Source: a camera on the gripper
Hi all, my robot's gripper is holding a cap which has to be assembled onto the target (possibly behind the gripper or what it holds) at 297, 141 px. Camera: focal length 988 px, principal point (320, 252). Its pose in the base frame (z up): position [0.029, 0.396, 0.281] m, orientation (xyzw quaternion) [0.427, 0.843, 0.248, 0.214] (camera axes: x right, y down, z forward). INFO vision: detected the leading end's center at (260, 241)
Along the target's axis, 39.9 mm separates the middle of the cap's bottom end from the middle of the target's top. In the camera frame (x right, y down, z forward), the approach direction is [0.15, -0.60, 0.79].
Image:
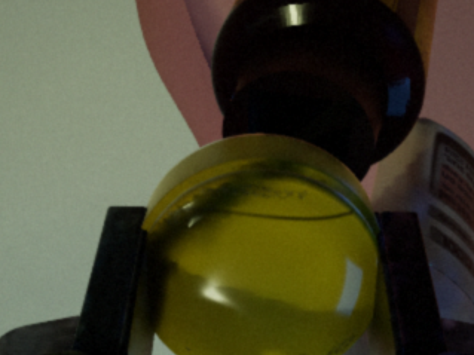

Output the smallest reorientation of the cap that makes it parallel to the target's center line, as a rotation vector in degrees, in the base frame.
[7, 13, 0]

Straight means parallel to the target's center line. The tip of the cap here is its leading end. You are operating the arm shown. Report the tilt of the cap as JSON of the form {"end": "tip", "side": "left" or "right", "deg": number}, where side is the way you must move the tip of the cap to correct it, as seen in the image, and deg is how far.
{"end": "tip", "side": "right", "deg": 10}

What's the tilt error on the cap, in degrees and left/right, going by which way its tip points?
10° left

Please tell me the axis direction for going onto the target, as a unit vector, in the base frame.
[0.00, 0.00, -1.00]

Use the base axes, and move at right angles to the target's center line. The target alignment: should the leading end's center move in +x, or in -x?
+x

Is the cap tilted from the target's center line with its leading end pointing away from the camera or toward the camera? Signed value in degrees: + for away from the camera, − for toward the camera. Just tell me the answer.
10

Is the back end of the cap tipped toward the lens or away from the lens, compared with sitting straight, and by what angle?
Toward the lens, 10°

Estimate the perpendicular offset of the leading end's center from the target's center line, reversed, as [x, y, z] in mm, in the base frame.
[3.4, 1.9, 0.0]

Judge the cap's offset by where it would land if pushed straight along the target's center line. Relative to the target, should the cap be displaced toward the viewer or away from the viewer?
Away from the viewer

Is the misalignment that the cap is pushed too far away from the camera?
No

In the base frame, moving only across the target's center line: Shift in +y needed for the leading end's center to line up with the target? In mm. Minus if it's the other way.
1.9

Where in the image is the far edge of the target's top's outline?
(278, 201)

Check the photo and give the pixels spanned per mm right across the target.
4.9

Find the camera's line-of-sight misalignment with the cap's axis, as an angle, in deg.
30

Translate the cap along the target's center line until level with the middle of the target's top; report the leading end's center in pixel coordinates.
(298, 124)

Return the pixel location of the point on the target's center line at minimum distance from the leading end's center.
(259, 259)

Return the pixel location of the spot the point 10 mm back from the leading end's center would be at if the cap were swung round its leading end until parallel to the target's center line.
(248, 278)

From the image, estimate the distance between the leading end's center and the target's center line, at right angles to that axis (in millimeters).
3.9
